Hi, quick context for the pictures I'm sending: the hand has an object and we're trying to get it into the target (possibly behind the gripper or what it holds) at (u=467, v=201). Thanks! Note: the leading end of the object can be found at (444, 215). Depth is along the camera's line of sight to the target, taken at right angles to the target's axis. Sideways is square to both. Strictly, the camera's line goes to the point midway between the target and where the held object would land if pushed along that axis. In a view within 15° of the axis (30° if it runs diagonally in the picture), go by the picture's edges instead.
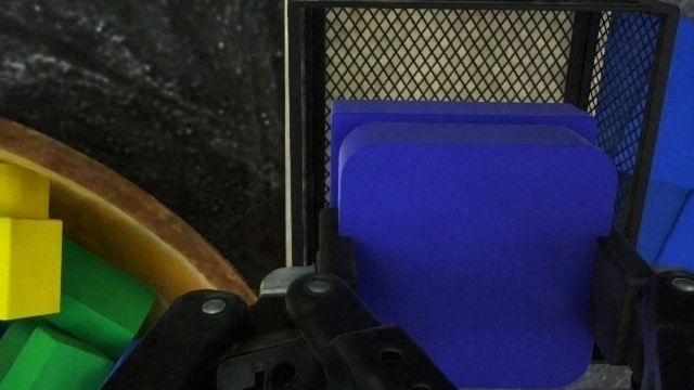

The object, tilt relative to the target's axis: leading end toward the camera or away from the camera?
away
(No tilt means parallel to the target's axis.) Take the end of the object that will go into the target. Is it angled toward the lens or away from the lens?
Away from the lens
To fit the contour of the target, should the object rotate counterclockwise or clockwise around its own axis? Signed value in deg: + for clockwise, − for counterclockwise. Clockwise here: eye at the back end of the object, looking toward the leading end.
-1
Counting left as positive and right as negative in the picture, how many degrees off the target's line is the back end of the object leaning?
-3°
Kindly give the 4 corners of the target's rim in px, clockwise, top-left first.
(299, 6), (667, 11), (605, 360), (303, 356)
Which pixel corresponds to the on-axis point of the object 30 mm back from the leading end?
(465, 258)
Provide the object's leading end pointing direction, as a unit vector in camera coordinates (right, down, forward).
[-0.03, -0.31, 0.95]
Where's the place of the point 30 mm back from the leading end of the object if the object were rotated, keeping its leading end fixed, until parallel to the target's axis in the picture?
(461, 265)
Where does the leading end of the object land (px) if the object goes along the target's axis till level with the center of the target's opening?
(442, 208)
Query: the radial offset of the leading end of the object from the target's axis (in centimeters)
0.74 cm
